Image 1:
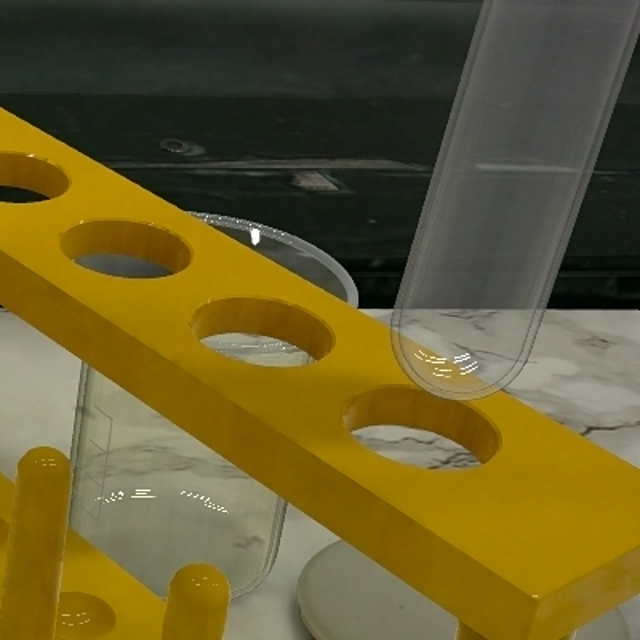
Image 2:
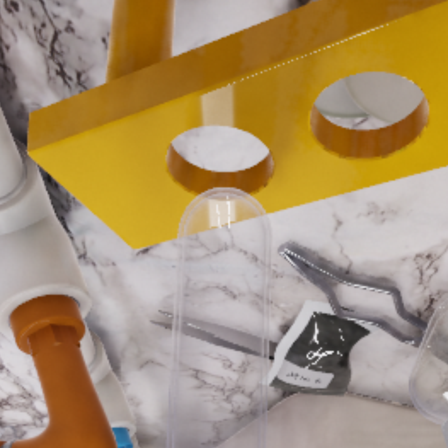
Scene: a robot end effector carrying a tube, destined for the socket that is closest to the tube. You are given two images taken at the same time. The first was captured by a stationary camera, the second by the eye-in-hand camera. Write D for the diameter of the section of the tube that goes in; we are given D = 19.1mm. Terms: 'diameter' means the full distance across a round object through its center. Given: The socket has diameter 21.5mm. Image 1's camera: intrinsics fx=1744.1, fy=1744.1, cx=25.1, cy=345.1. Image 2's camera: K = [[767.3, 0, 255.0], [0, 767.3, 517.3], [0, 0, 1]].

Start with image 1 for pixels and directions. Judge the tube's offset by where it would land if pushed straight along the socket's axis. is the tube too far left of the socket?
no

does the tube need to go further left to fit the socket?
yes

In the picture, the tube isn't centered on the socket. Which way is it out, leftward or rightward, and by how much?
Rightward, 1.8 mm

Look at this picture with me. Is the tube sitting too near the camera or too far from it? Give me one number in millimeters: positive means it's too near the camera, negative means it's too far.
-3.0 mm

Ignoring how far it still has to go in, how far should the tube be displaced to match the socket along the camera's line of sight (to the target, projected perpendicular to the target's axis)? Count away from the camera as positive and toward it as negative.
-3.0 mm

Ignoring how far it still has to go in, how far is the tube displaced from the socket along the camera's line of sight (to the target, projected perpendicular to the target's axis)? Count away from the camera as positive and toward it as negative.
+3.0 mm

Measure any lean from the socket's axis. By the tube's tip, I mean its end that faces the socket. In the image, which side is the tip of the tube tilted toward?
Left

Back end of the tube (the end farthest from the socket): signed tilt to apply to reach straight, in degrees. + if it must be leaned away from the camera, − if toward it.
-2°
